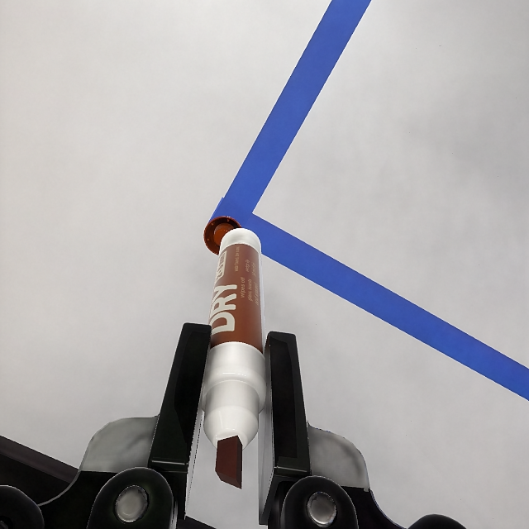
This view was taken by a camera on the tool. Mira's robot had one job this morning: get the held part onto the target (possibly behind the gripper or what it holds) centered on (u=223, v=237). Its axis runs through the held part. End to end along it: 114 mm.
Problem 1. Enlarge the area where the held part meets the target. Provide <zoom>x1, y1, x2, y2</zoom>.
<zoom>170, 200, 270, 300</zoom>
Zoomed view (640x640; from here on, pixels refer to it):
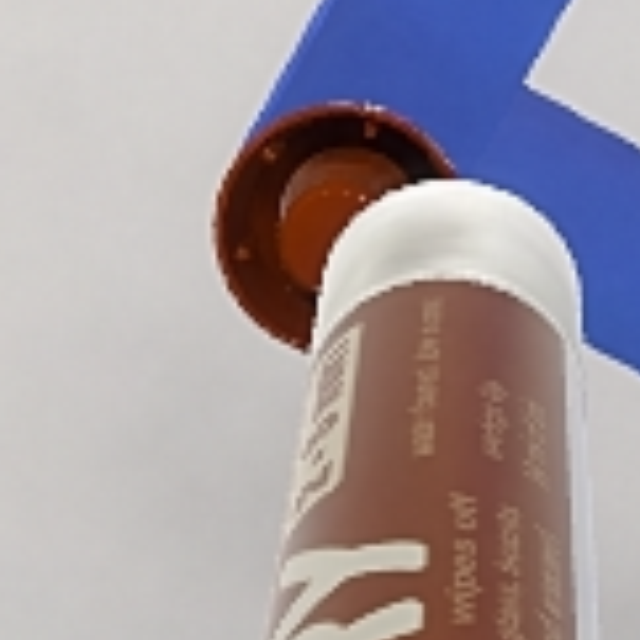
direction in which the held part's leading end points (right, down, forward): [-0.03, -0.43, 0.90]
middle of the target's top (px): [337, 242]
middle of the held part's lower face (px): [451, 299]
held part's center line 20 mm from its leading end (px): [444, 425]

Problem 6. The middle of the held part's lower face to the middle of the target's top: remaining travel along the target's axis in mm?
Hard to tell from nearly end-on: probably 0 to 15 mm. A look from the side would help.
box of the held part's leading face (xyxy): [322, 178, 579, 415]
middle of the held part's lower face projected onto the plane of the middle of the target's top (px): [454, 275]
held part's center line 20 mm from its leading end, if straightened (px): [444, 354]

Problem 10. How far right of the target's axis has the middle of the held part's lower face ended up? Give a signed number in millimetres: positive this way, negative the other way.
+8

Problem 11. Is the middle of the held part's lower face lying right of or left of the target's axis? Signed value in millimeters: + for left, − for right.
-8

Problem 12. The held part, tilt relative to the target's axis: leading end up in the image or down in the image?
up

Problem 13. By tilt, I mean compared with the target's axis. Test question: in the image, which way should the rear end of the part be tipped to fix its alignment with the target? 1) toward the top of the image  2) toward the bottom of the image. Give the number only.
1

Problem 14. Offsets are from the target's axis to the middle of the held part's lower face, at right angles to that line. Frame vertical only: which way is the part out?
Toward the bottom
